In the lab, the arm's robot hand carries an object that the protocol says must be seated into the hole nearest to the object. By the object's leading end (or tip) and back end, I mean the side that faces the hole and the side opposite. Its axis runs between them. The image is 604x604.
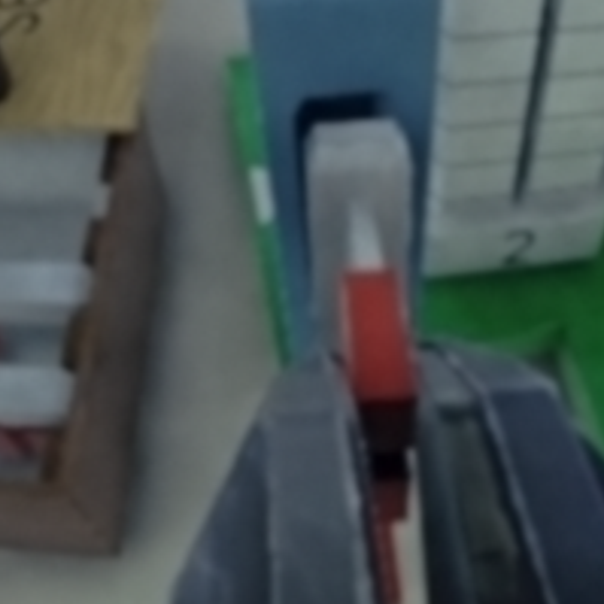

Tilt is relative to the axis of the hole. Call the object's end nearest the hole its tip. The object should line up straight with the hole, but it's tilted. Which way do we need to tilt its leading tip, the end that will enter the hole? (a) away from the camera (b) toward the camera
b

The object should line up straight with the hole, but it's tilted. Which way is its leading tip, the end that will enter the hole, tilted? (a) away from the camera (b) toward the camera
a

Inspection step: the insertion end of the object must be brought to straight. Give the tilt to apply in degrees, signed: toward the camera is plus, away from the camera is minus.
14°

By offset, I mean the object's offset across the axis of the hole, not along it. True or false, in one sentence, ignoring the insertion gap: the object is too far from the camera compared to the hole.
True, it is too far from the camera.

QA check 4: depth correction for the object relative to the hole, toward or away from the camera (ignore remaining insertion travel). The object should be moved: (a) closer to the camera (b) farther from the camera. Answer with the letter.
a
